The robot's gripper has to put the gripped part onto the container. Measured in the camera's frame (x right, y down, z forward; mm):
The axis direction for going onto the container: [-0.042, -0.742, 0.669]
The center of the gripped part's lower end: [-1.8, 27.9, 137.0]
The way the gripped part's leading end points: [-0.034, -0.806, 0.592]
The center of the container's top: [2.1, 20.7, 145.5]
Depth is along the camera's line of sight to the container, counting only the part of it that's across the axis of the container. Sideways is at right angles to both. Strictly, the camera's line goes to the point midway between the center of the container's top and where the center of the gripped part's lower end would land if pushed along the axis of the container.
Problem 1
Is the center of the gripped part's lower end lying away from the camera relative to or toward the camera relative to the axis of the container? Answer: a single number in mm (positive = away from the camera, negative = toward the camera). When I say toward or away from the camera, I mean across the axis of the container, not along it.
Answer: -1.6
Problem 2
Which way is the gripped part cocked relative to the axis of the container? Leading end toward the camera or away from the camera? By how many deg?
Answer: 6° toward
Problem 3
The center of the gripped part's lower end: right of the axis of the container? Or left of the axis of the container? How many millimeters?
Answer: 4.3 mm left
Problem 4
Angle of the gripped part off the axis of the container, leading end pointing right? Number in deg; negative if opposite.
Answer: 1
